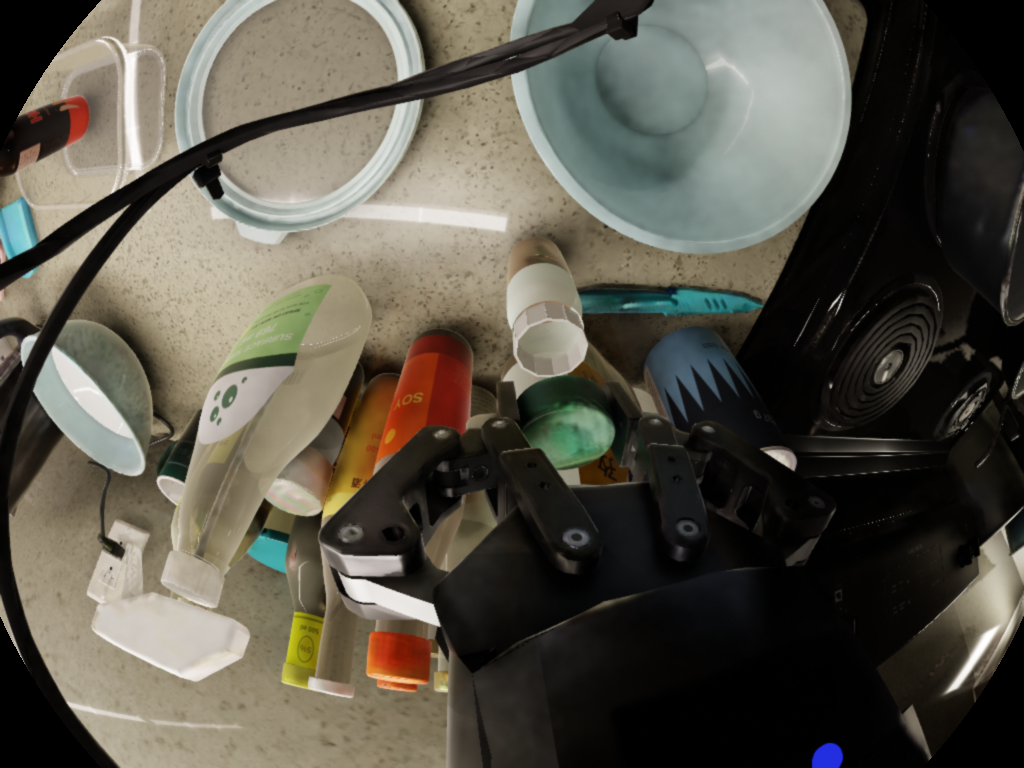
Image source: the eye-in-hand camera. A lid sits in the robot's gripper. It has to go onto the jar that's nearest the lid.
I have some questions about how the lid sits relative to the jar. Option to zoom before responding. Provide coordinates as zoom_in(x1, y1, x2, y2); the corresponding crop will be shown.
zoom_in(480, 240, 700, 460)
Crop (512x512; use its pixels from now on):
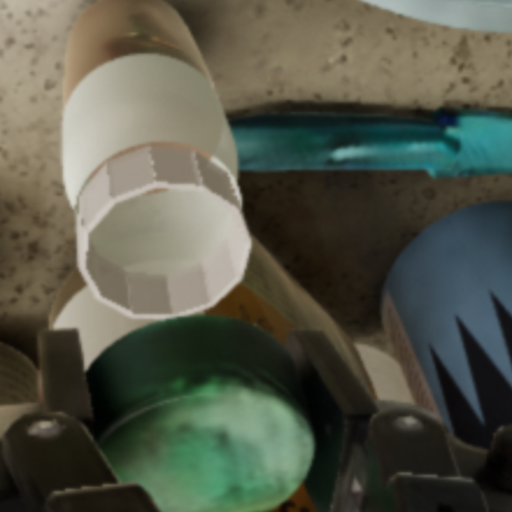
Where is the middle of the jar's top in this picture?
(165,255)
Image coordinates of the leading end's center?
(187,397)
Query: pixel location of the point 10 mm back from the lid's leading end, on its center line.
(194,439)
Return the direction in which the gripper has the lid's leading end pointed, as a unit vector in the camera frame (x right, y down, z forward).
[-0.04, -0.68, 0.73]
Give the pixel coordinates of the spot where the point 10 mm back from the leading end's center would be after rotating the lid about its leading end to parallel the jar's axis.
(194,438)
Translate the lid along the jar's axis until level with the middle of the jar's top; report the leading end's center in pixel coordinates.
(168,281)
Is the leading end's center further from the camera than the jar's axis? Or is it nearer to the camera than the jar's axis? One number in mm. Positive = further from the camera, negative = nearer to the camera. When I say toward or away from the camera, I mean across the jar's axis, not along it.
7
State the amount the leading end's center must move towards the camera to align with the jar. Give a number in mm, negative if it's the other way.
7
